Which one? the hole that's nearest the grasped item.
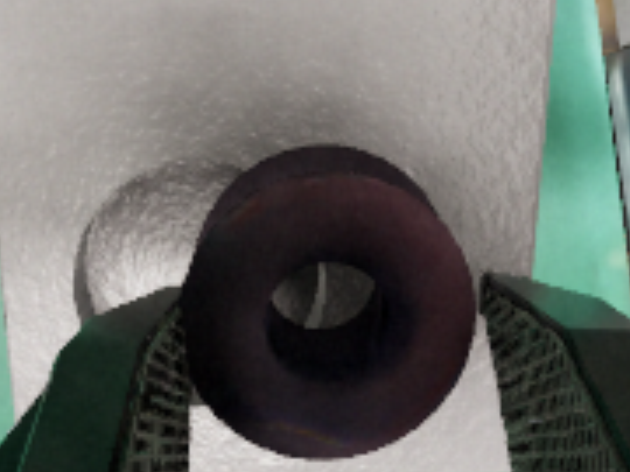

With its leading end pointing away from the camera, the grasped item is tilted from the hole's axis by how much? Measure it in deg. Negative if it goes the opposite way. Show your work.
Leading end at (320, 276)
10 mm back along its center line: (327, 304)
If it were straight, that would be at (327, 302)
The difference has a component of 1.9 px further from the camera
At about 8.1 px/mm, that's 1.9 / 8.1 = 0.2 mm
Its rear end leans asin(0.2 / 10) = 1° that way, so its leading end points nearer to the camera
So: -1

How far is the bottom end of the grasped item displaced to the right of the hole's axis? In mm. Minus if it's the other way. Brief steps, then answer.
Leading end at (320, 276), hole at (199, 289)
Gap along the axis ≈ 12.4 mm
Pushed straight in, it lands at (314, 250)
Its miss has a component of 115.3 px to the right
Scale that way ≈ 7.03 px/mm
Offset = 115.3 / 7.03 = 16.4 mm
So: 16.4

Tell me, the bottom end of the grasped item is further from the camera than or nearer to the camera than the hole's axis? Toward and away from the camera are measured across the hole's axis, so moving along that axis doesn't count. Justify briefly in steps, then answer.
Leading end at (320, 276), hole at (199, 289)
Gap along the axis ≈ 12.4 mm
Pushed straight in, it lands at (314, 250)
Its miss has a component of 38.7 px nearer to the camera
Scale that way ≈ 6.71 px/mm
Offset = 38.7 / 6.71 = 5.8 mm
So: Nearer
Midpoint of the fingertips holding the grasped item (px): (323, 293)
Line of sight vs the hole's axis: 19 deg
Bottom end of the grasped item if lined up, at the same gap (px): (193, 320)
